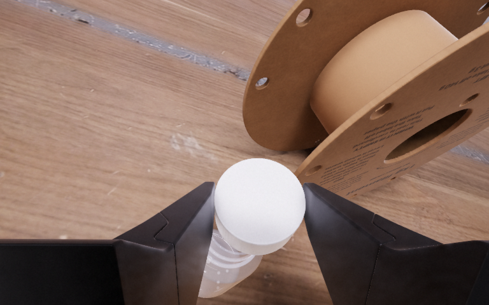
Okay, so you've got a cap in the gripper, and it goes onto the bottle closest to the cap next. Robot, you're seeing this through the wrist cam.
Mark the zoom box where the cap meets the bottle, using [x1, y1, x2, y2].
[130, 145, 290, 305]
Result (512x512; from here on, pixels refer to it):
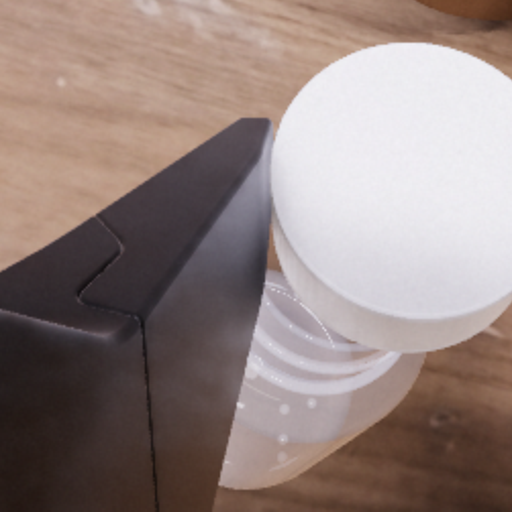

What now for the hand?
Swing the cap's top 14 deg right and 5 deg up in the image, pivoting on its lower end. Shift the cap 5.7 mm left. Then slide it straight on.
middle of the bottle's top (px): [348, 242]
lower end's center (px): [403, 216]
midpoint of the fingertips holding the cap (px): [397, 158]
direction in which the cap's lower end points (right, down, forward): [-0.06, 0.52, 0.85]
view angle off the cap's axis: 20 deg
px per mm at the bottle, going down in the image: 6.6
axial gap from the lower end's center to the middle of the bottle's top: 8.5 mm
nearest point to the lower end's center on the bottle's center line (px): [365, 220]
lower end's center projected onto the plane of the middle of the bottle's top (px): [385, 238]
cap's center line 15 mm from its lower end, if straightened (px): [442, 169]
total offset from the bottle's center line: 5.8 mm
